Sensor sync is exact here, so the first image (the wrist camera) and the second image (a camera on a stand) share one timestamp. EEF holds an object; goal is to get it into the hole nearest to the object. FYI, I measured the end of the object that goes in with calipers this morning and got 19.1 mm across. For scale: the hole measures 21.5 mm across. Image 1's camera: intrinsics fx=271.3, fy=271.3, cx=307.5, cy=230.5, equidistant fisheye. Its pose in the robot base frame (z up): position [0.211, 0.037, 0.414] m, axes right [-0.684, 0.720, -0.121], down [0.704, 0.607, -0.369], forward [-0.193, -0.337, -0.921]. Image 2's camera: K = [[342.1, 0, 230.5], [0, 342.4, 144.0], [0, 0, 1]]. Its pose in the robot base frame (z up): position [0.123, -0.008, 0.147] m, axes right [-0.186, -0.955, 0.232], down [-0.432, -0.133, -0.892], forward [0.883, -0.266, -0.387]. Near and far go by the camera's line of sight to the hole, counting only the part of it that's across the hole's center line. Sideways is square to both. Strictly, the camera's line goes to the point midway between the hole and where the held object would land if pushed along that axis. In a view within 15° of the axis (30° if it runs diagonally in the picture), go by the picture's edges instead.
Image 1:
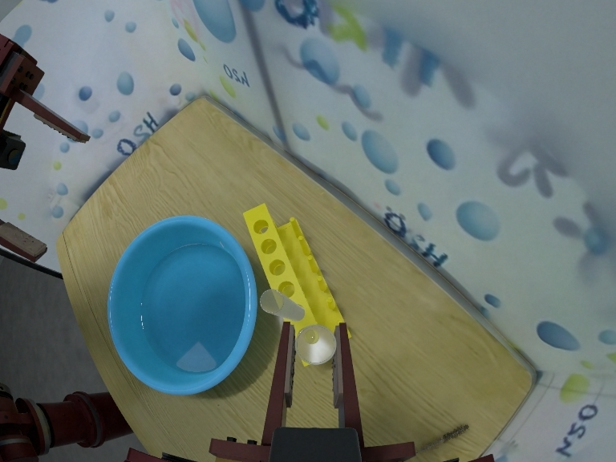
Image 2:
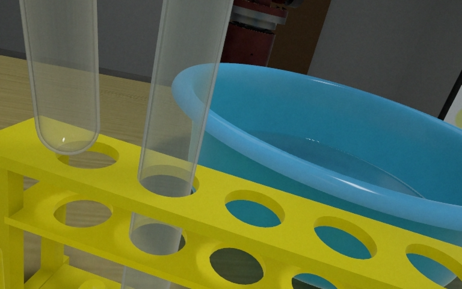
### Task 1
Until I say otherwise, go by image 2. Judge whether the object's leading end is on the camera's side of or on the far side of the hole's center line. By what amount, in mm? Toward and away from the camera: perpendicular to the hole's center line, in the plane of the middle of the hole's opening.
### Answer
3 mm to the camera's side
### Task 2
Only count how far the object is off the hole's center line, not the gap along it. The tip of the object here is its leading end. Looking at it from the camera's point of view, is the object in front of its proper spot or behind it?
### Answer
front
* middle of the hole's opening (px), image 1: (306, 336)
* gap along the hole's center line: 2 mm
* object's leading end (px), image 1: (311, 336)
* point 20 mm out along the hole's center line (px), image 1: (304, 336)
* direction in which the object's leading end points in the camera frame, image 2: [-0.15, 0.87, 0.47]
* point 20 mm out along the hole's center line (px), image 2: (92, 102)
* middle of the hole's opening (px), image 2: (88, 153)
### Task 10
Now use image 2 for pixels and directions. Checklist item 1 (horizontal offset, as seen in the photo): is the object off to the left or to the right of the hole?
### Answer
Left
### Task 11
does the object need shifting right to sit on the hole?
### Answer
yes
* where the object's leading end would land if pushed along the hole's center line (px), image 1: (311, 336)
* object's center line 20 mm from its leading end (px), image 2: (66, 97)
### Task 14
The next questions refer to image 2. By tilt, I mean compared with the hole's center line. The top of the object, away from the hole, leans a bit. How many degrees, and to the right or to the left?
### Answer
6° to the left
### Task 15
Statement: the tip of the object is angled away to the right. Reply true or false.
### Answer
true
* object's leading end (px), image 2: (71, 151)
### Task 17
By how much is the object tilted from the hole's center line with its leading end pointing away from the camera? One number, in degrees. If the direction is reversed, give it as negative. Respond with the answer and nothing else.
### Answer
+3
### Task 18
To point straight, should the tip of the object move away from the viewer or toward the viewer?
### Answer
toward
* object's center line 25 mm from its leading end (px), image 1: (311, 337)
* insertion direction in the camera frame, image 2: [-0.23, 0.89, 0.39]
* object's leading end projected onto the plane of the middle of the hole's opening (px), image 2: (70, 157)
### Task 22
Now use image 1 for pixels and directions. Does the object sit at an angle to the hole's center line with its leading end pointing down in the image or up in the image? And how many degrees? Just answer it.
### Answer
1° up
